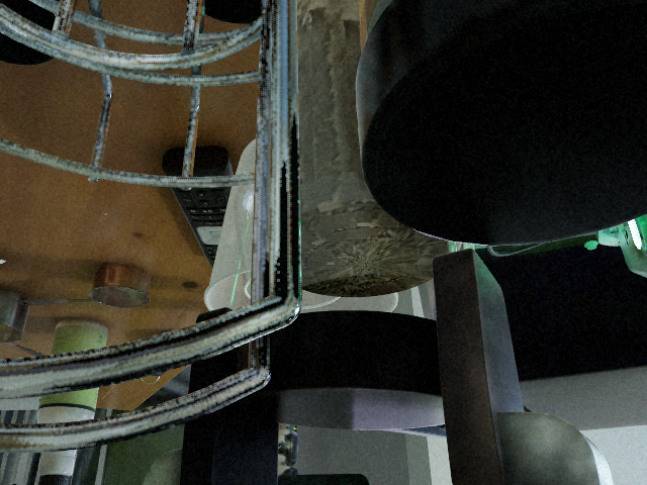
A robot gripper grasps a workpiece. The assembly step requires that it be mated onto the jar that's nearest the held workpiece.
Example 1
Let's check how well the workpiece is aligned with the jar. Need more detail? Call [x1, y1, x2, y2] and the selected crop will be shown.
[160, 70, 520, 430]
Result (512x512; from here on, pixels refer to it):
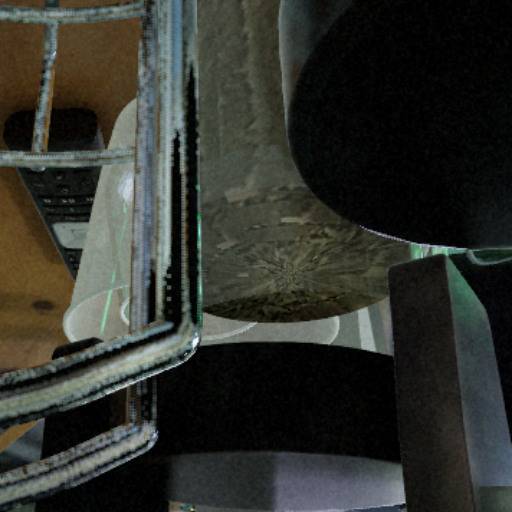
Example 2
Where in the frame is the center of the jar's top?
[288, 274]
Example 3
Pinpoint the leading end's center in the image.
[276, 395]
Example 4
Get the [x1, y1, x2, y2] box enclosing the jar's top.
[162, 210, 416, 323]
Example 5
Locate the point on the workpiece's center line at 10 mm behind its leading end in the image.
[275, 468]
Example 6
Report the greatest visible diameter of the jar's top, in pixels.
255 px
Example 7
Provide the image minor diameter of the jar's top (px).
112 px
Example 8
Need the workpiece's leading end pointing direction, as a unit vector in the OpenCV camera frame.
[0.03, -0.90, 0.44]
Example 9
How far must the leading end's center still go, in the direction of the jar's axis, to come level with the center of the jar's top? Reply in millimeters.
17.7 mm
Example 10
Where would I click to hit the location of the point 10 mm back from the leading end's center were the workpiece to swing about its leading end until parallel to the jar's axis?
[280, 467]
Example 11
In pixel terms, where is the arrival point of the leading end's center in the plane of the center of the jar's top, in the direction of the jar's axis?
[270, 280]
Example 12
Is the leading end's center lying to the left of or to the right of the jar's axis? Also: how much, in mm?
left, 2.7 mm
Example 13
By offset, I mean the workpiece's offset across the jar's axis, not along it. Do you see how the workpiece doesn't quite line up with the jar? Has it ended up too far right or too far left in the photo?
It's ended up too far left.
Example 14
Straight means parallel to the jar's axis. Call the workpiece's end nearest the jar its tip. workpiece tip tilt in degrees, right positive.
3
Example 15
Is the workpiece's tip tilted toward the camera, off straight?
Yes.
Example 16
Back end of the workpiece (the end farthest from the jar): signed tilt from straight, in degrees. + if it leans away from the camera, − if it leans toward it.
2°
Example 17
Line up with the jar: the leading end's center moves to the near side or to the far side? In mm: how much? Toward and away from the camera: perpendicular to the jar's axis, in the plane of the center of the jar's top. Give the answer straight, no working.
near side, 1.7 mm
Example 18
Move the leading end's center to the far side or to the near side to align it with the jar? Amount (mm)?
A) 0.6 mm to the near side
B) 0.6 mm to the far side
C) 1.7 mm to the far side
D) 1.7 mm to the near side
D
